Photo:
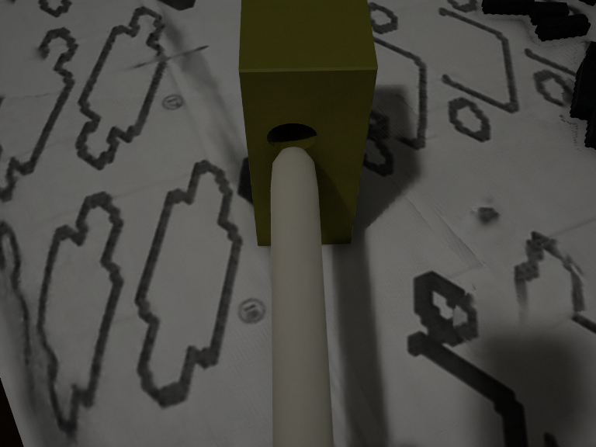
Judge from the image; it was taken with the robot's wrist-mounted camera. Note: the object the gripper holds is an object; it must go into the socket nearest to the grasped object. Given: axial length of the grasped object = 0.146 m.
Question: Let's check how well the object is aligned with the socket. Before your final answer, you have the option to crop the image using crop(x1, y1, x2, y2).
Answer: crop(210, 120, 410, 320)
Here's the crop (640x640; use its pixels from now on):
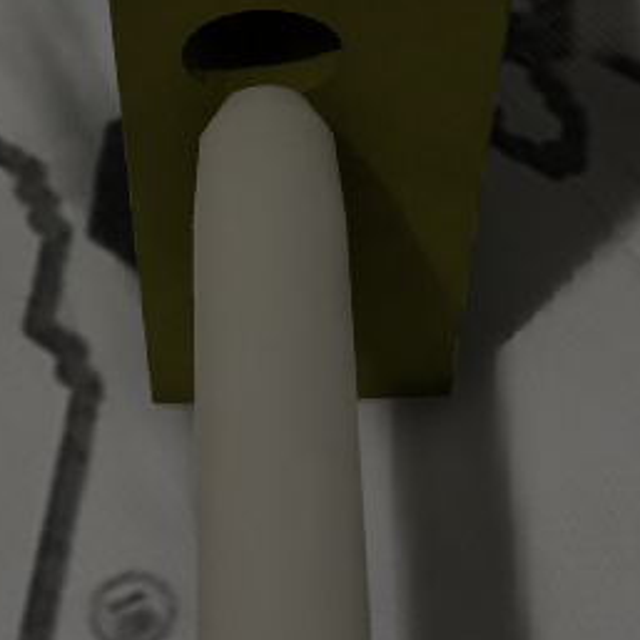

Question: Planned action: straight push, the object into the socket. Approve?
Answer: Not yet. Shift the object 3 mm nearer to the camera. Then guide it straight in.

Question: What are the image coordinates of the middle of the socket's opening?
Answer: [263, 55]

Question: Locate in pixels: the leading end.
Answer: [265, 105]

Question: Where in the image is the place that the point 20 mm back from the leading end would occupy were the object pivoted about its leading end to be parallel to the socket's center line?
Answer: [272, 299]

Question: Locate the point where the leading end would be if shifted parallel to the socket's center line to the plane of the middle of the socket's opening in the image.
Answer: [264, 80]
